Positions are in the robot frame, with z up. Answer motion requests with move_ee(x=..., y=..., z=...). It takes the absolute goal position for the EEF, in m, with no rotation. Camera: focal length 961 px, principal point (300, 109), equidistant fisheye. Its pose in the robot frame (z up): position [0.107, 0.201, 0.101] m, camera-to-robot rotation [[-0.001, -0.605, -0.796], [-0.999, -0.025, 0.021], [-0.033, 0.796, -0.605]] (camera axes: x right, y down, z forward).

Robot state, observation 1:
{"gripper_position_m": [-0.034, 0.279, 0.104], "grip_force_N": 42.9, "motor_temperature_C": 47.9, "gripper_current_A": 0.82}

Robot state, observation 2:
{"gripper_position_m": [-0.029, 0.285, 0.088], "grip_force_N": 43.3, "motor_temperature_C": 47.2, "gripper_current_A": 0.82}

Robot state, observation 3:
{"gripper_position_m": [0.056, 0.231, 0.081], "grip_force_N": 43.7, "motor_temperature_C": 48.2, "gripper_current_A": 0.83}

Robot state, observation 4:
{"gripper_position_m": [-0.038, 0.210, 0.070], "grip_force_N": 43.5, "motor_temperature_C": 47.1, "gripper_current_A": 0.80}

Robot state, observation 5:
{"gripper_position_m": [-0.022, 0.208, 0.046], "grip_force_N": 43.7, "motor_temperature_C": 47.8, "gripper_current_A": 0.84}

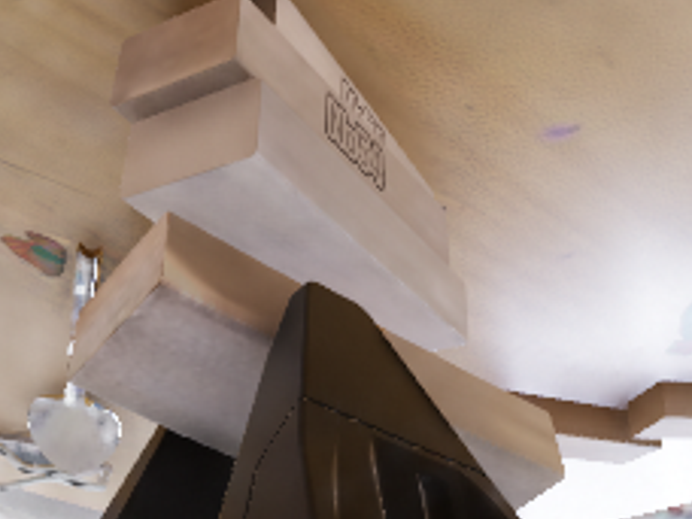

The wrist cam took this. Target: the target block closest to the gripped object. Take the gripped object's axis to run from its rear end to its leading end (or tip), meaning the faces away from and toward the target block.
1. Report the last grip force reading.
43.7 N

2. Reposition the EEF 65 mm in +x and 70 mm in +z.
move_ee(x=0.043, y=0.208, z=0.116)

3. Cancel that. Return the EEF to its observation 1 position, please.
move_ee(x=-0.034, y=0.279, z=0.104)

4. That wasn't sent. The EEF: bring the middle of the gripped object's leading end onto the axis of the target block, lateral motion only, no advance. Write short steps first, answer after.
Now at [-0.022, 0.208, 0.046]
Move by [-0.009, 0.003, 0.000]
x: -0.022 - 0.009 = -0.031
y: 0.208 + 0.003 = 0.211
z: 0.046 + 0.000 = 0.046
So: move_ee(x=-0.031, y=0.211, z=0.046)
